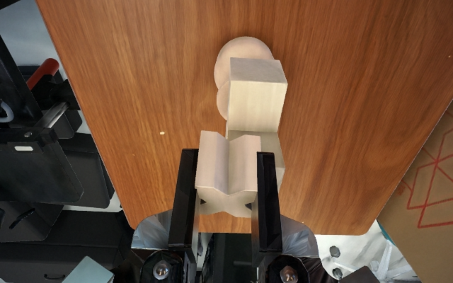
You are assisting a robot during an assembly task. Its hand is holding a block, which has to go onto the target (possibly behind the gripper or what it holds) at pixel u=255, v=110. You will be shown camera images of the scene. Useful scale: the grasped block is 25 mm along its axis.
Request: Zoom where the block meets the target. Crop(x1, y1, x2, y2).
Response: crop(70, 43, 310, 283)
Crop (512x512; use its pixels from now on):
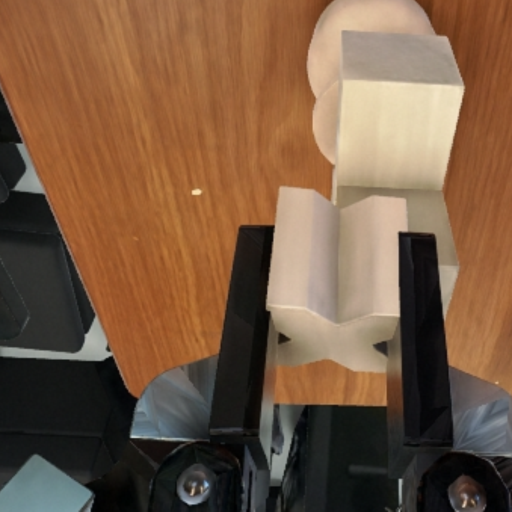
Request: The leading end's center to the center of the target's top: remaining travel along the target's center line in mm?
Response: 37 mm
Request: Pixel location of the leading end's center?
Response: (335, 228)
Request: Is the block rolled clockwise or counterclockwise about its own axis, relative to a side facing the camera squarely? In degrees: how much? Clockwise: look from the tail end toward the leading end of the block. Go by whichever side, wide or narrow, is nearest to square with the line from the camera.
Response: Clockwise, 6°
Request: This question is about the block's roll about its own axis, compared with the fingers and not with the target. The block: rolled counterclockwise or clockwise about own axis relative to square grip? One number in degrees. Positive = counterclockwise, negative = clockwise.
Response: -5
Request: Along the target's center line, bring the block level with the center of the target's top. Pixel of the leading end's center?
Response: (338, 127)
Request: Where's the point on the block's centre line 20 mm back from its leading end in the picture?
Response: (332, 318)
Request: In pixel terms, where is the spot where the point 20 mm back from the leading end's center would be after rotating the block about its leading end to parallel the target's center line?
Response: (332, 305)
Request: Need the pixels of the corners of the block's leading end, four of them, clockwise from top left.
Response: (278, 184), (406, 197), (382, 265), (273, 255)
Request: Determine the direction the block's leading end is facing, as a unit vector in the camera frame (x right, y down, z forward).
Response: [0.03, -0.79, 0.61]
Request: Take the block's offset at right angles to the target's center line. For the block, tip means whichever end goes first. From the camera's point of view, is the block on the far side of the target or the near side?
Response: The near side
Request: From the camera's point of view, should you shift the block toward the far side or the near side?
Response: The far side
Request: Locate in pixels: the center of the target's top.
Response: (395, 143)
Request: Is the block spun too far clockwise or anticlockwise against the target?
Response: clockwise
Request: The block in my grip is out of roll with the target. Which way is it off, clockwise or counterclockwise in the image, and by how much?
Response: Clockwise, by 5°.
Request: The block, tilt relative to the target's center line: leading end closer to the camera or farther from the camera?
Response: Closer
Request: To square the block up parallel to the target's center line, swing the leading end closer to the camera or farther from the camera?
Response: Farther
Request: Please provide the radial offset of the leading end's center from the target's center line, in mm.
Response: 15 mm
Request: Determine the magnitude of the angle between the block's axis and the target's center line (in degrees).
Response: 11°
